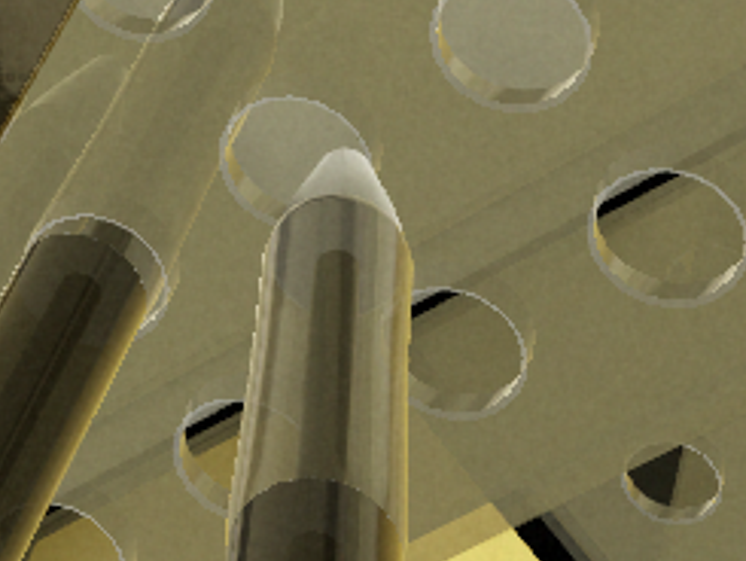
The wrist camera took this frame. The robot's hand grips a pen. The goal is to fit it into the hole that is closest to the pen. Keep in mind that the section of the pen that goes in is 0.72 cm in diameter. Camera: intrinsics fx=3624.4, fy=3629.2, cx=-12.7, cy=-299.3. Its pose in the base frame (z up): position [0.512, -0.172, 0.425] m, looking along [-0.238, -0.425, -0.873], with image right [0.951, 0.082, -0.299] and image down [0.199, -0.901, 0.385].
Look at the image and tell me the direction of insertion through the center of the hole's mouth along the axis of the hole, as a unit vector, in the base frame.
[0.00, 0.00, -1.00]
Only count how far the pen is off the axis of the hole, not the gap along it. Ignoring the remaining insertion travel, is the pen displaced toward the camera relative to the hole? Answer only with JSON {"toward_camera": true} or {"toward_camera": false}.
{"toward_camera": true}
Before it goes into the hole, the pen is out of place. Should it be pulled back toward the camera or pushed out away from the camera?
Pushed out
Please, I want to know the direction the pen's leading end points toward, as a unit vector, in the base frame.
[-0.16, -0.12, -0.98]
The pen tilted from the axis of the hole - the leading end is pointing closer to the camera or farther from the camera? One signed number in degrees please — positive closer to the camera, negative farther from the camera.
-8.7
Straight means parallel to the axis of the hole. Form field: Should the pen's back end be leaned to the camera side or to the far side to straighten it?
The back end should be leaned 8.7° to the far side.
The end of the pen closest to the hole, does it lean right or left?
It leans left.
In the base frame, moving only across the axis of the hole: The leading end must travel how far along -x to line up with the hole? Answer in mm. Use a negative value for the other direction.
4.0
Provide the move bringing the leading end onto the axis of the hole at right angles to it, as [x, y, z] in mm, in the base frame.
[-4.0, -2.3, 0.0]
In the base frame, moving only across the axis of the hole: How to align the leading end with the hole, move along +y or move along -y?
-y
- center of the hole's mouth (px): (295, 164)
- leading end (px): (345, 165)
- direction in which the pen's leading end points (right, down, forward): [0.13, -0.31, 0.94]
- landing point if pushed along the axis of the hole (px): (352, 150)
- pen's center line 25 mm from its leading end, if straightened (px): (267, 347)
